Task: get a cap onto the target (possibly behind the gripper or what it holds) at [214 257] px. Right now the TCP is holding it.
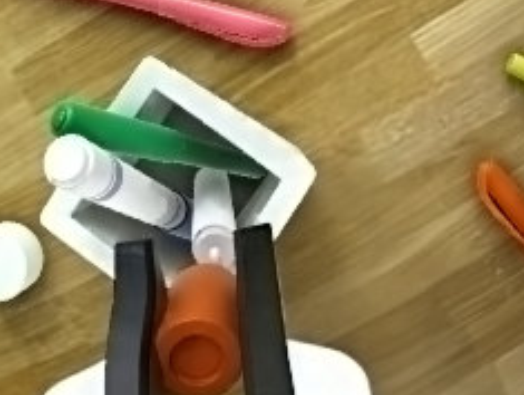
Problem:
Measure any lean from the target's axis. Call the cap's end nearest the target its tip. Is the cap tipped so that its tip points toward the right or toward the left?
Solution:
Its tip points toward the left.
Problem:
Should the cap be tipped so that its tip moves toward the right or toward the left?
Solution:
Its tip should move toward the right.
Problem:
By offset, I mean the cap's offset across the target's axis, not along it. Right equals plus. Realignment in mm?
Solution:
-2.0 mm
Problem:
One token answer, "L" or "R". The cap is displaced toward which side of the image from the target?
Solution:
R
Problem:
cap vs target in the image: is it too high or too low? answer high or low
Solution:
high
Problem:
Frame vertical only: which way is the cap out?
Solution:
Toward the top
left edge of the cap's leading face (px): (167,299)
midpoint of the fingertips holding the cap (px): (197,273)
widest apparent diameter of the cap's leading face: 78 px
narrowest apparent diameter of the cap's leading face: 73 px
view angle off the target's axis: 12.8°
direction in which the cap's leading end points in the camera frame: [0.13, 0.03, 0.99]
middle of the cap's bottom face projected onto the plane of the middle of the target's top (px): (221,244)
